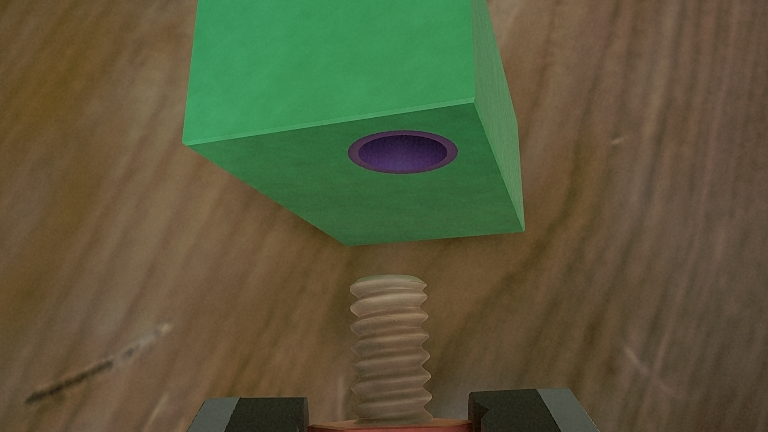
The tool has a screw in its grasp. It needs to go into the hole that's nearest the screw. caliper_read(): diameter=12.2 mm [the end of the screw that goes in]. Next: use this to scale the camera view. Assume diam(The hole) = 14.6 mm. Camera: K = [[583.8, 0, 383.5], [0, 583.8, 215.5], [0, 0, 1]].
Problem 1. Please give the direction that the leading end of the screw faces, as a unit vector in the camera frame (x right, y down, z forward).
[-0.02, -0.96, 0.28]
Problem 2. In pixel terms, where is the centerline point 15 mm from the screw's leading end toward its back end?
(390, 377)
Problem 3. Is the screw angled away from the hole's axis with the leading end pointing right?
No
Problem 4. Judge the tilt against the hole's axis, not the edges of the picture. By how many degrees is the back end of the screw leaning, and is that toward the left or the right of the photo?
2°, toward the right.
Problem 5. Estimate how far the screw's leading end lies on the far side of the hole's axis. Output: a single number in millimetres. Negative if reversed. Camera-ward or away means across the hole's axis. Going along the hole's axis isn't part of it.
3
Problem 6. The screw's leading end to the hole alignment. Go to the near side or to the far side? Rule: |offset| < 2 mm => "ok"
Near side
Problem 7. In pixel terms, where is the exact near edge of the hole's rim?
(403, 135)
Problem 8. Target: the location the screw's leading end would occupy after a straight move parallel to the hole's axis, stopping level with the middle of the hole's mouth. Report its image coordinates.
(388, 161)
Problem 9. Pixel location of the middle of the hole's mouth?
(402, 154)
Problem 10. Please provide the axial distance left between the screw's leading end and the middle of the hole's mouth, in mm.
20
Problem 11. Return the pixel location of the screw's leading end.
(388, 280)
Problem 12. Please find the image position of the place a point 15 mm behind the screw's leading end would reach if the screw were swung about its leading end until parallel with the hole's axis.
(388, 377)
